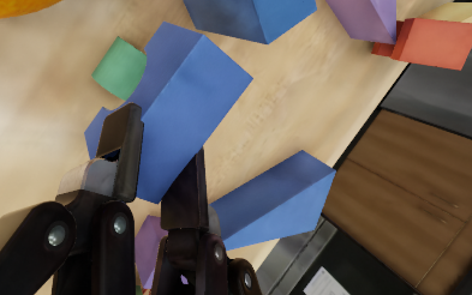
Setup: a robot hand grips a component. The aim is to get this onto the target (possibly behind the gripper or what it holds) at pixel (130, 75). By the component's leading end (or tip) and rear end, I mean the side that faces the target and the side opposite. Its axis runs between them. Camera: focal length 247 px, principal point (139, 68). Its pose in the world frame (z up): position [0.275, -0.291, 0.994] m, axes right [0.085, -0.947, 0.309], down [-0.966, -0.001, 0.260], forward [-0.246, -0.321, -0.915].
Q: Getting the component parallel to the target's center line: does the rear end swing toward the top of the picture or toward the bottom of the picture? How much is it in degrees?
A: Up, 3°
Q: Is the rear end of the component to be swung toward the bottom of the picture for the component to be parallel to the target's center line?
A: No
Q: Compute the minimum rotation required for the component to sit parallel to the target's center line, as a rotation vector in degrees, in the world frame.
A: [-1, 3, 0]
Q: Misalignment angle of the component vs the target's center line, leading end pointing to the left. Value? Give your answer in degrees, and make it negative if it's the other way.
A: 1
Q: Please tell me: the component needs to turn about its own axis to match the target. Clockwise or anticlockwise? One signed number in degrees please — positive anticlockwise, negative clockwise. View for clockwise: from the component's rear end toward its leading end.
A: 1
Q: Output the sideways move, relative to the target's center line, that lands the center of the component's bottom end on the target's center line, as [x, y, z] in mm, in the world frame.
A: [0.1, 0.1, 0.0]
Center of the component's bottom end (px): (147, 92)
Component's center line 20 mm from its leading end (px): (161, 109)
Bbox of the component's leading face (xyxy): [83, 20, 206, 155]
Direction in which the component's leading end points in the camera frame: [-0.33, -0.31, 0.89]
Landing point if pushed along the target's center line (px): (130, 75)
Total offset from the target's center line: 0.1 mm
